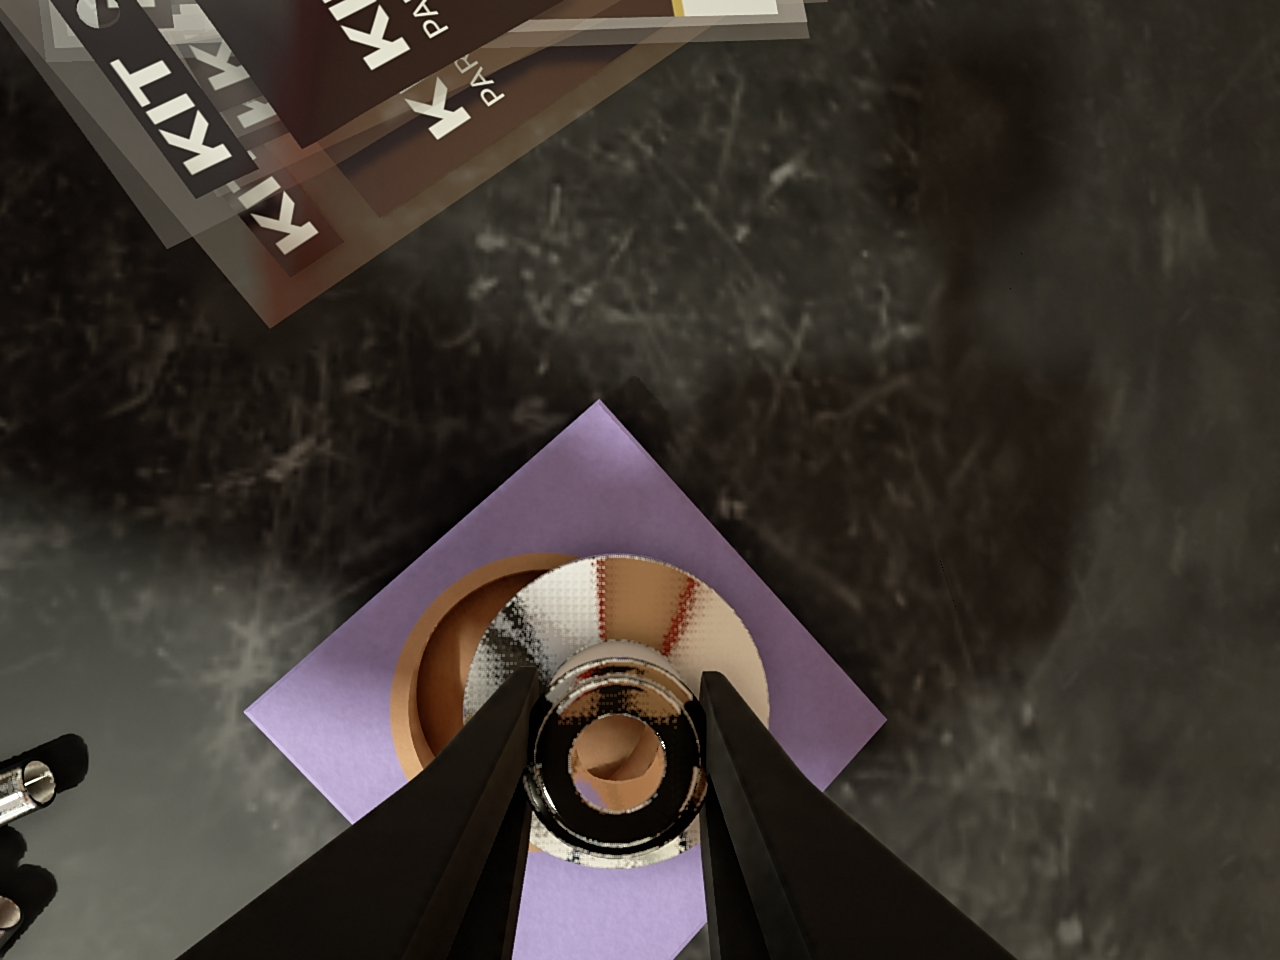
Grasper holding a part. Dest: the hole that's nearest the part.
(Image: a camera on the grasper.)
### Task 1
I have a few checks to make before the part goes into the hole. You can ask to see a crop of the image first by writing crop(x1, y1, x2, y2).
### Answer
crop(260, 300, 920, 960)
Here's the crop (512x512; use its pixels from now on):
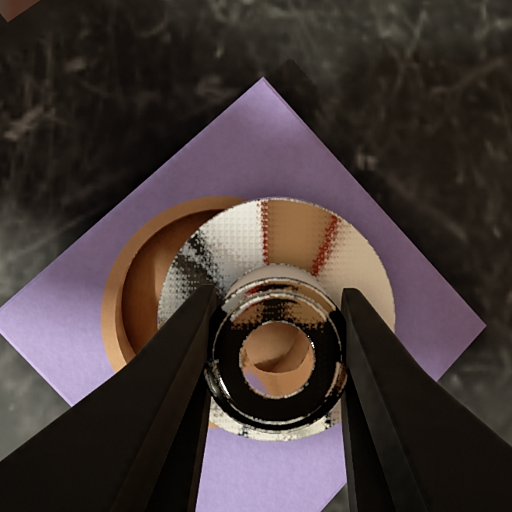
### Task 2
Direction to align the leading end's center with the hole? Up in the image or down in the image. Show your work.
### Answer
Leading end at [277, 310], hole at [219, 309]
Gap along the axis ≈ 24.9 mm
Pushed straight in, it lands at [263, 293]
Its miss has a component of 14.3 px up in the image
Scale that way ≈ 3.54 px/mm
Offset = 14.3 / 3.54 = 4.0 mm
=> Down
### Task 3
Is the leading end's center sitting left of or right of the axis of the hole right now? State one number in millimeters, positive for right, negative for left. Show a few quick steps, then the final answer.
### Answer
Leading end at [277, 310], hole at [219, 309]
Gap along the axis ≈ 24.9 mm
Pushed straight in, it lands at [263, 293]
Its miss has a component of 44.2 px right
Scale that way ≈ 3.46 px/mm
Offset = 44.2 / 3.46 = 12.8 mm
=> 12.8
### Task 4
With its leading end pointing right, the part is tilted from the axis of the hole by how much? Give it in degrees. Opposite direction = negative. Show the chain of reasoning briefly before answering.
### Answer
Leading end at [277, 310]
30 mm back along its center line: [276, 340]
If it were straight, that would be at [301, 340]
The difference has a component of 24.2 px left
At about 4.99 px/mm, that's 24.2 / 4.99 = 4.8 mm
Its rear end leans asin(4.8 / 30) = 9° that way, so its leading end points right
=> 9
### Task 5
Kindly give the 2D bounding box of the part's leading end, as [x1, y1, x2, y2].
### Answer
[163, 197, 389, 428]
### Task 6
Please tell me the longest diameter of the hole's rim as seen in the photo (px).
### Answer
209 px
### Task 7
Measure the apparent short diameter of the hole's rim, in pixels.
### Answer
197 px
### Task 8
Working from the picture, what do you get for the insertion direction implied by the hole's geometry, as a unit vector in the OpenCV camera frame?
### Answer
[-0.19, 0.09, 0.98]
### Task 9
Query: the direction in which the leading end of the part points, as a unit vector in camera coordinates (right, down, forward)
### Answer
[-0.03, 0.10, 0.99]
